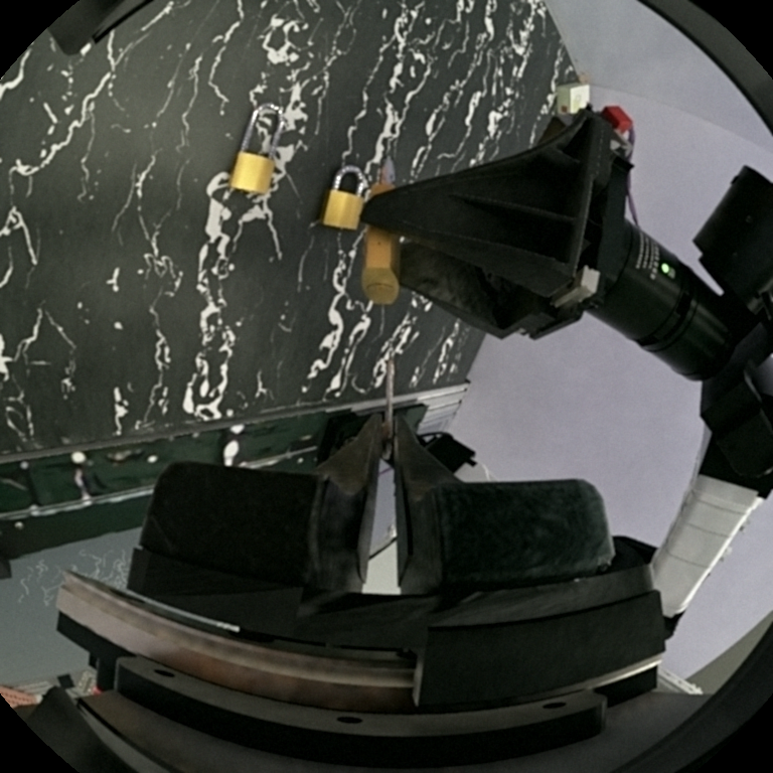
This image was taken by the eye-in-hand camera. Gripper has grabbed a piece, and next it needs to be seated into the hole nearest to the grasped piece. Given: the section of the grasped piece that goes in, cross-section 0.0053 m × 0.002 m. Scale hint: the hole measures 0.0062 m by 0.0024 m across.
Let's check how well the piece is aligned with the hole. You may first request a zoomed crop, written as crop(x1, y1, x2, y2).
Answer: crop(290, 250, 530, 490)
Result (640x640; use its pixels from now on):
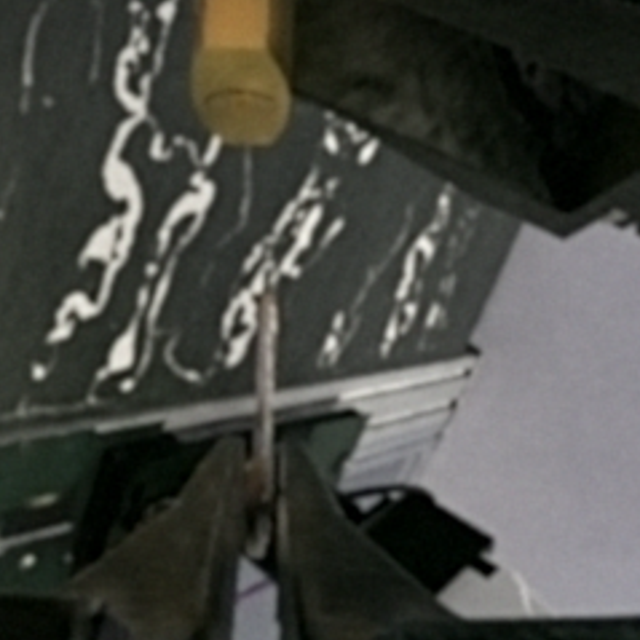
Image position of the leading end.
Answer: (268, 294)
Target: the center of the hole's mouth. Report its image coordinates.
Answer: (241, 104)
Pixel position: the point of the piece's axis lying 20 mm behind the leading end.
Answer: (263, 421)
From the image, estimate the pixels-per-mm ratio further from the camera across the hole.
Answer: 1.9
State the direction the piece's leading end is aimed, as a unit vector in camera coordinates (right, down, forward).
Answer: [0.04, -1.00, -0.08]
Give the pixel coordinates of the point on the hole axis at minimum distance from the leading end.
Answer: (230, 294)
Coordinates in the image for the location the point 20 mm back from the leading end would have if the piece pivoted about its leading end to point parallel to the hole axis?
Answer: (262, 423)
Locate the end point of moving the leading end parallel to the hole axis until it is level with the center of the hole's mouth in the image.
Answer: (277, 102)
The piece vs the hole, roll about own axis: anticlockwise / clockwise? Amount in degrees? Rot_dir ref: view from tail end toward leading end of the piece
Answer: Hard to tell from this view: probably between 3° anticlockwise and 40° anticlockwise. A closer look or another angle would help.
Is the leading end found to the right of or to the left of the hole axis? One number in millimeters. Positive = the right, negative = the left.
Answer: 6.0
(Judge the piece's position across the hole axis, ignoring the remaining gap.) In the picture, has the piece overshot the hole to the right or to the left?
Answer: It has overshot to the right.
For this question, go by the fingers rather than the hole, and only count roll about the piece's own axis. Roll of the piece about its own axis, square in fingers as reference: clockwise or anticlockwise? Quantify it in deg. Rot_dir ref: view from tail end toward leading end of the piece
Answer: Can't tell exactly from this view: somewhere between 4° clockwise and 33° anticlockwise. A closer look or another angle would help.
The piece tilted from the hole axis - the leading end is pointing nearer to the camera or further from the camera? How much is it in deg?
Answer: Nearer, 7°
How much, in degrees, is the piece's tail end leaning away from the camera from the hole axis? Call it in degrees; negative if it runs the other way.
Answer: 7
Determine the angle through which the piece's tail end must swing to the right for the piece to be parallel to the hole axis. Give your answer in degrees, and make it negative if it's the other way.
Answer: 0
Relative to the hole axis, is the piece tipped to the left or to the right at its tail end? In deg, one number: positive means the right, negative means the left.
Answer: 0
